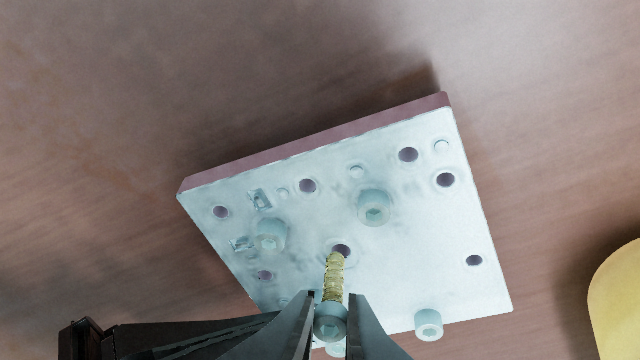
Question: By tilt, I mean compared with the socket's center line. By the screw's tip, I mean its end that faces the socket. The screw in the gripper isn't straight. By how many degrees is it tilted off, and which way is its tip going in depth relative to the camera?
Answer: 11.1°, tip away from the camera
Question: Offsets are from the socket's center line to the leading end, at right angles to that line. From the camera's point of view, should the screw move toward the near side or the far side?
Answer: Toward the near side.
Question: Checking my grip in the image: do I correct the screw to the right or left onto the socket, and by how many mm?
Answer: Right, 2 mm
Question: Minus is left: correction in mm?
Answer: 2 mm
